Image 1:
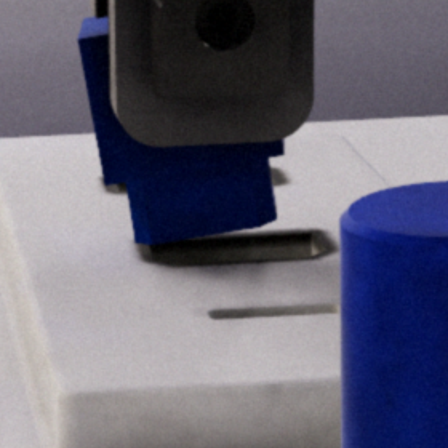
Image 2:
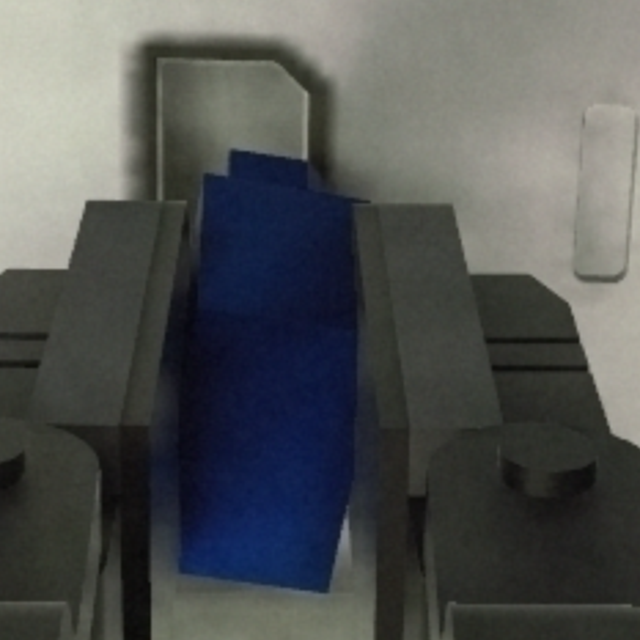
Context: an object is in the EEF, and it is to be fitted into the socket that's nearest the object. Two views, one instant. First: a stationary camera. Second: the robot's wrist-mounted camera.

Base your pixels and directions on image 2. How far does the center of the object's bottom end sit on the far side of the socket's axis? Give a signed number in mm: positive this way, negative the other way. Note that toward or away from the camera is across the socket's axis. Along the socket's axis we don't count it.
3.9
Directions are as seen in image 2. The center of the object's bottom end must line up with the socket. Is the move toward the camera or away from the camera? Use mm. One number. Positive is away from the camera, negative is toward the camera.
-3.9
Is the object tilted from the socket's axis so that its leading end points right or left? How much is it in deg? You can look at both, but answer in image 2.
Left, 1 deg
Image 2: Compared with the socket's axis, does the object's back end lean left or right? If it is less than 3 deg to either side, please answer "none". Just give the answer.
none
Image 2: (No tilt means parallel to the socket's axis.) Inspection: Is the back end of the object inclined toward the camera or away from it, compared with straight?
The back end is inclined 9° away from the camera.
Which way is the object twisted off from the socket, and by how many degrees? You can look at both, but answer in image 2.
Clockwise, 9°
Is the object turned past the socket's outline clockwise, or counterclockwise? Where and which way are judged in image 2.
clockwise
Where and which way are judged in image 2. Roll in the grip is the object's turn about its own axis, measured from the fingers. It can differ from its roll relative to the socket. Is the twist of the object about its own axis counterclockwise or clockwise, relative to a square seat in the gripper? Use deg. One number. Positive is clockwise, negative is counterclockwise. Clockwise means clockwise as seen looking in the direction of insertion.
9
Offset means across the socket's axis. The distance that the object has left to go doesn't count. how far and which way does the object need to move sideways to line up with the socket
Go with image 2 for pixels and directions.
2.5 mm left
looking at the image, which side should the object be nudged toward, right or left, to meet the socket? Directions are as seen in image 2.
left
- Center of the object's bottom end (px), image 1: (206, 227)
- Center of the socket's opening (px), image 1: (236, 248)
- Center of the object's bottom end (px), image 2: (262, 252)
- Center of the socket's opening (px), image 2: (232, 186)
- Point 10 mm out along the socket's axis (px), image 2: (229, 236)
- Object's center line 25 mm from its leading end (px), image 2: (264, 450)
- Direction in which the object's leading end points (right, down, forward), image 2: [-0.04, -0.46, 0.89]
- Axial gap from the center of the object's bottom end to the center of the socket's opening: 3.3 mm
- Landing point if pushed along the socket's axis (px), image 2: (263, 235)
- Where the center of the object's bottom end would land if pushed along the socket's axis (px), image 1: (206, 254)
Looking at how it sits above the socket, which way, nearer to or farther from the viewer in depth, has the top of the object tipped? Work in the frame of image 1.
Toward the viewer
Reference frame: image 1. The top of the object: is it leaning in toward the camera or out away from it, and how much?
In toward the camera, 2 degrees
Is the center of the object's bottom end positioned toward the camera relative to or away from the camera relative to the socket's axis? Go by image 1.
Toward
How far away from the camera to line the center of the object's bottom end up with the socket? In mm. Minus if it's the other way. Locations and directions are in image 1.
3.0
